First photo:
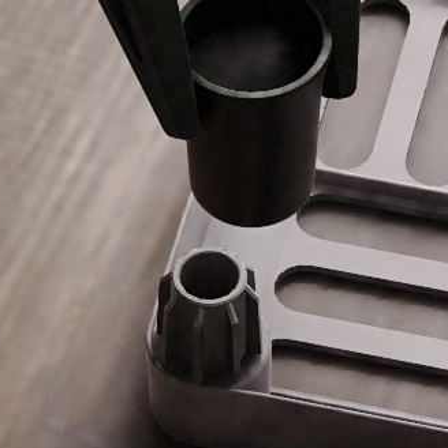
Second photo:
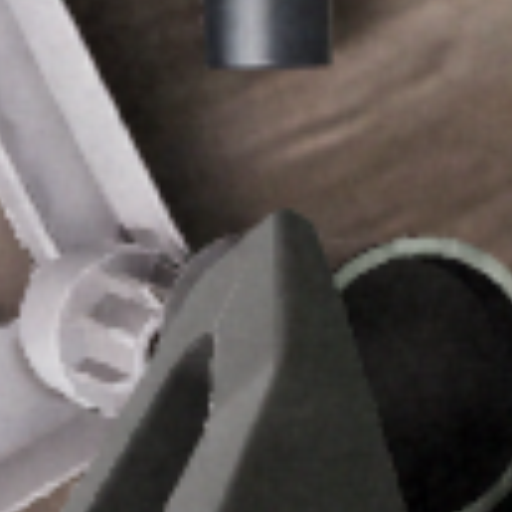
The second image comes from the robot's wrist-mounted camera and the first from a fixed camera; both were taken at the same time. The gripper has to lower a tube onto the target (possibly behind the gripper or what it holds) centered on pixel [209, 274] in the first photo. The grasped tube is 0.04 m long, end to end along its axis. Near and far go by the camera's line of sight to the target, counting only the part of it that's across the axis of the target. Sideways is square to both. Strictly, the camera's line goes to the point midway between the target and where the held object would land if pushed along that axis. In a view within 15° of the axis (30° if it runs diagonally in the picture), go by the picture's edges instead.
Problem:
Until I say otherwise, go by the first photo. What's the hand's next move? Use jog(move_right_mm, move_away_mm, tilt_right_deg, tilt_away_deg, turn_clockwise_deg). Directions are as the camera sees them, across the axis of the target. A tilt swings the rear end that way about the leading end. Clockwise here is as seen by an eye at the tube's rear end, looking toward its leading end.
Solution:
jog(-7.7, 2.6, 1, 1, 0)

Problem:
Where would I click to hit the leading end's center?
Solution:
(252,182)

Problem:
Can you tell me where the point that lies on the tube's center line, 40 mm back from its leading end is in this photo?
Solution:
(251,36)

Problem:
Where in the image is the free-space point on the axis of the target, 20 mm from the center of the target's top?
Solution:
(209,207)

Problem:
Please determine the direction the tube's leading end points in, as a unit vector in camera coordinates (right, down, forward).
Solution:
[0.04, 0.58, 0.81]

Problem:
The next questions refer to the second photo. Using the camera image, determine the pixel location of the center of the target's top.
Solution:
(188,356)

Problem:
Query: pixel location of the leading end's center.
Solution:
(252,331)

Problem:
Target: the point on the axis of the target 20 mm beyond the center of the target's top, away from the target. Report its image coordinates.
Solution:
(244,381)

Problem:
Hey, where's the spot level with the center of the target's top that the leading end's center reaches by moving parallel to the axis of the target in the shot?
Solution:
(166,298)

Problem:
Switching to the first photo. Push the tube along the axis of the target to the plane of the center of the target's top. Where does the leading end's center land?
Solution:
(250,286)
